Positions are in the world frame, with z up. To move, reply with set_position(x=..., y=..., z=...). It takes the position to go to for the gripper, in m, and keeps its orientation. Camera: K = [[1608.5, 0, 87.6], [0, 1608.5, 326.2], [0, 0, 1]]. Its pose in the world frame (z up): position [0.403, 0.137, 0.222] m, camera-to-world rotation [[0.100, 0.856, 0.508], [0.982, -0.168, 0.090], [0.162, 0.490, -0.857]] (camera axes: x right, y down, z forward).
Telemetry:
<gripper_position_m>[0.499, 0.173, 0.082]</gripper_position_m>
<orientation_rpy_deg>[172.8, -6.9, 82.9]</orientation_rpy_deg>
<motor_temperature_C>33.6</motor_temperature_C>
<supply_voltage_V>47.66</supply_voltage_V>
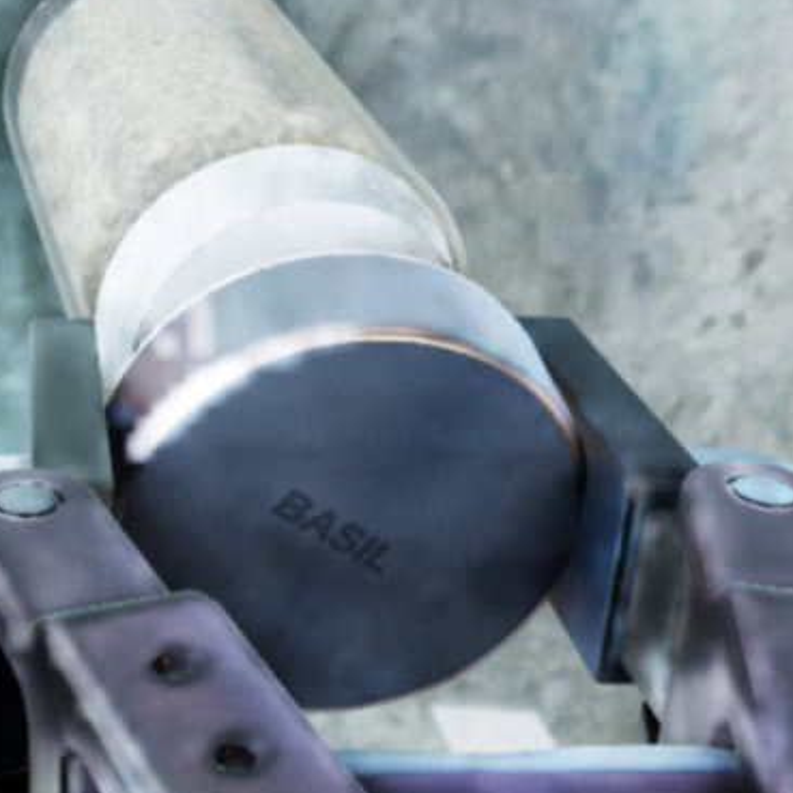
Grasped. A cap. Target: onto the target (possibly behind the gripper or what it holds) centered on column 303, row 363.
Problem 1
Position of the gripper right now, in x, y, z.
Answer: [0.499, 0.173, 0.082]
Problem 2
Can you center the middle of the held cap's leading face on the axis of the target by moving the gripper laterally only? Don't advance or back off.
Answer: set_position(x=0.499, y=0.175, z=0.082)
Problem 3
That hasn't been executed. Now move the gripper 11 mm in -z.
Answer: set_position(x=0.499, y=0.173, z=0.071)
